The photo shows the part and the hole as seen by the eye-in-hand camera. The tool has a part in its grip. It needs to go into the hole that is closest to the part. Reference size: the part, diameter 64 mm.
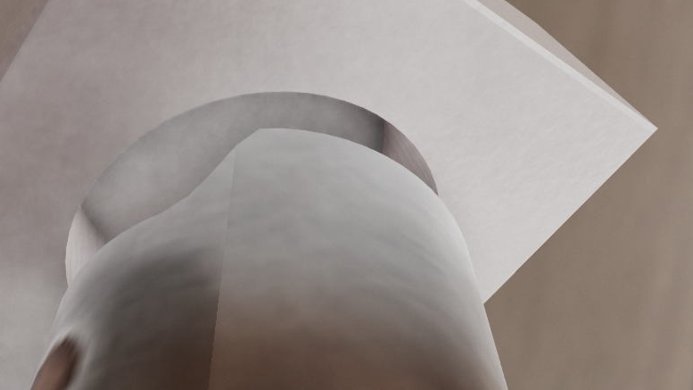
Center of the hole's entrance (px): [260, 257]
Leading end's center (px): [273, 295]
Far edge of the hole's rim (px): [293, 377]
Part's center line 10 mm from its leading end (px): [271, 340]
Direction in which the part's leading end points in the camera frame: [0.04, -0.52, 0.85]
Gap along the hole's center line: 13.3 mm
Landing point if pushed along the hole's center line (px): [258, 243]

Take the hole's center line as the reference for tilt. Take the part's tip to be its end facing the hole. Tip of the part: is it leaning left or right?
Right.

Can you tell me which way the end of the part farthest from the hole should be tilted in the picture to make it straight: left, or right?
Right

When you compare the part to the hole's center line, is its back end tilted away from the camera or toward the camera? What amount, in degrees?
Toward, 3°

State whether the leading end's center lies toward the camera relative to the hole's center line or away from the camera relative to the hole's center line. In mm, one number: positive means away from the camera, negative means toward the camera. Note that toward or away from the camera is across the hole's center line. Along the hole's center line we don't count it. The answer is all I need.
-3.4
